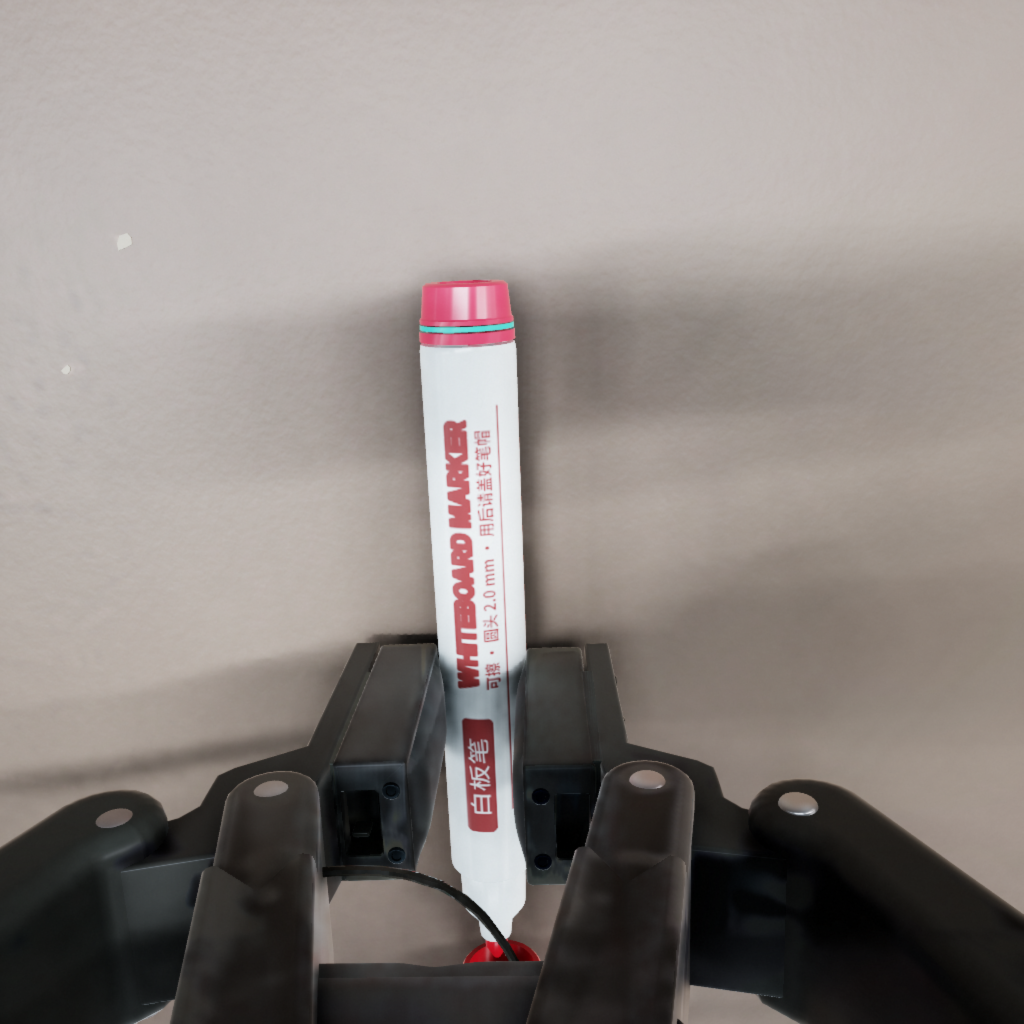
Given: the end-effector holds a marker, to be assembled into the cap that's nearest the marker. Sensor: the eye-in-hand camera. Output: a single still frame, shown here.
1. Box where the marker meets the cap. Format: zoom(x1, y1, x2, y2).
zoom(350, 784, 590, 1024)
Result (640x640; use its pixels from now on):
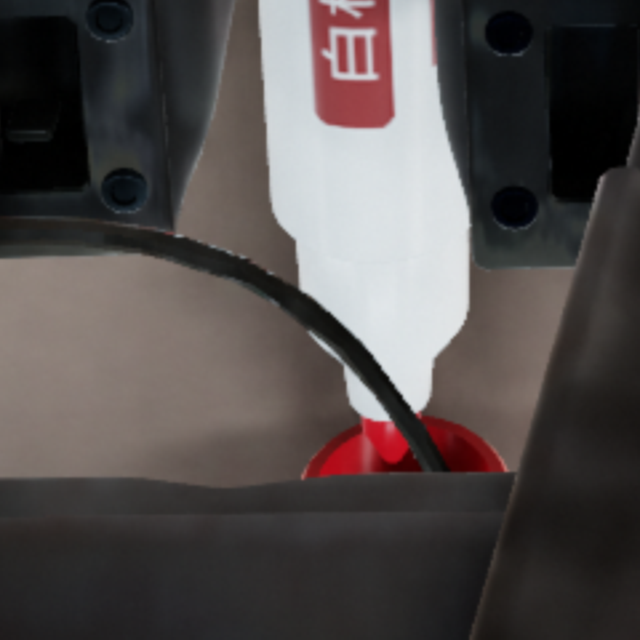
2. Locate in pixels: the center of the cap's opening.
(404, 485)
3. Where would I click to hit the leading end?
(392, 455)
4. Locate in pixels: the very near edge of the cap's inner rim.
(407, 551)
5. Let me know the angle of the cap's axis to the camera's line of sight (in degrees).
49.3 degrees
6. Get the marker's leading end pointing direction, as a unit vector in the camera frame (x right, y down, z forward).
[0.04, 0.96, 0.28]
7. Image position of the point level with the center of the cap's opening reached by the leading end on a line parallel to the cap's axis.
(393, 469)
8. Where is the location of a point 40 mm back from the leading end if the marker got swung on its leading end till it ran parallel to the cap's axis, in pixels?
(375, 3)
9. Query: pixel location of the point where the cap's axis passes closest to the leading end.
(404, 471)
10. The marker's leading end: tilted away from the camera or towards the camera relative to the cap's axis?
Away
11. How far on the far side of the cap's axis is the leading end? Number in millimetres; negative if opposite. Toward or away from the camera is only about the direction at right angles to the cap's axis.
1.8
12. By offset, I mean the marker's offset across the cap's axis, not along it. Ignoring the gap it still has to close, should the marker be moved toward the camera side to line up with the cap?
Yes
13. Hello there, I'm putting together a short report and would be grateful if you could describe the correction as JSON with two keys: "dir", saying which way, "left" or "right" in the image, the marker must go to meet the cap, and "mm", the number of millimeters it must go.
{"dir": "right", "mm": 0.8}
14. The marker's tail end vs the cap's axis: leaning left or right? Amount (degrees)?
Left, 0.5 degrees
